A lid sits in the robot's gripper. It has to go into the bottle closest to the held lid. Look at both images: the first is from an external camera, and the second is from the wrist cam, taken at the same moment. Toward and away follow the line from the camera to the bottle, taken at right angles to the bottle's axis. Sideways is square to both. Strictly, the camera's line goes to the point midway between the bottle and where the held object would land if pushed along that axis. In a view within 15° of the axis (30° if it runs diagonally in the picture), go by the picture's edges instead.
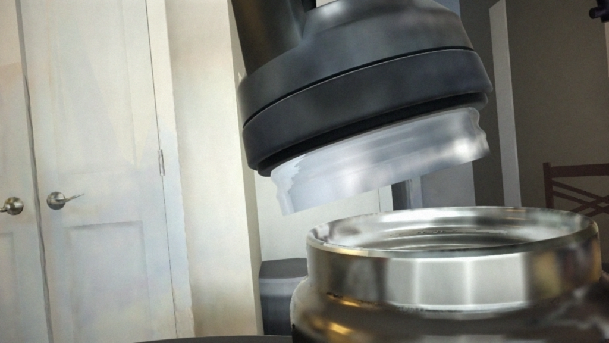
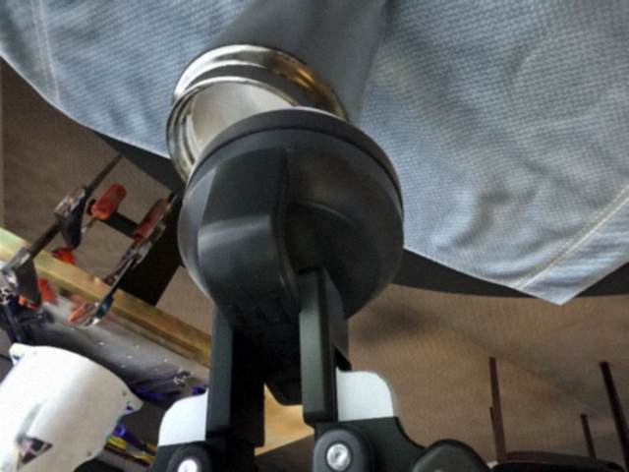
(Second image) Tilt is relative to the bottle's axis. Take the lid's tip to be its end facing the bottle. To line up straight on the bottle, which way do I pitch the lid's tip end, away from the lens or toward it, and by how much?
Toward the lens, 11°
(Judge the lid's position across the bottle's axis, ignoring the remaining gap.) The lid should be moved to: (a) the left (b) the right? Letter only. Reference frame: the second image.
a
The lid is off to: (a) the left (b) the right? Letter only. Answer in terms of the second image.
b
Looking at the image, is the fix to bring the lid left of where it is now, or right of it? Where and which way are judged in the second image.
The fix is to bring it left.
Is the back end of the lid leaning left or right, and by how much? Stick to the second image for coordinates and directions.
Right, 7°
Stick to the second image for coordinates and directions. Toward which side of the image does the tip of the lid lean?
Left
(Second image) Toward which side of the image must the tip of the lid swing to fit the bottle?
Right
